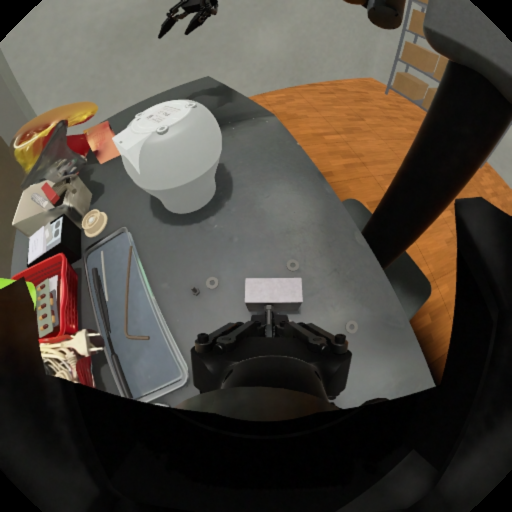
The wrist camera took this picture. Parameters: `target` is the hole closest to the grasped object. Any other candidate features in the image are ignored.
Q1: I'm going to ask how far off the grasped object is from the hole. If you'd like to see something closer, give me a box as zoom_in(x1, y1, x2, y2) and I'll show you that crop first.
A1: zoom_in(210, 270, 310, 370)
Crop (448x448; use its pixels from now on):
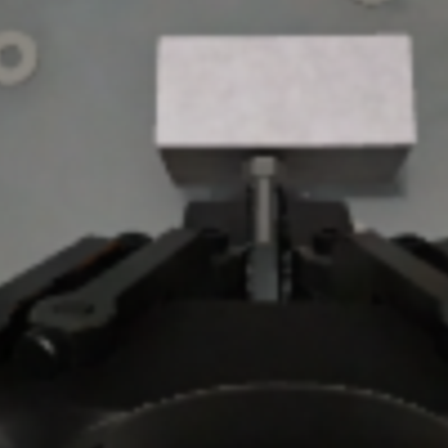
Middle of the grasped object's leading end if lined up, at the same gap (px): x=264, y=167
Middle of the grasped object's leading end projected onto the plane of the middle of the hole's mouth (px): x=263, y=157
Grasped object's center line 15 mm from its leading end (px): x=263, y=225
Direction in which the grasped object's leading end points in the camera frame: [0.02, -0.90, 0.44]
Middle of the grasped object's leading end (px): x=263, y=162
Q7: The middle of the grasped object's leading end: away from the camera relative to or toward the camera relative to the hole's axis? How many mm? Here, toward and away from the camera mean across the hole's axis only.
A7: Can't tell exactly from this view: probably between 20 mm toward and 1 mm toward. I'd look again from closer, or from another side.
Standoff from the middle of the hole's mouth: 1 mm
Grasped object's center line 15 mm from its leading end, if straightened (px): x=263, y=225
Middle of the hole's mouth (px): x=264, y=162
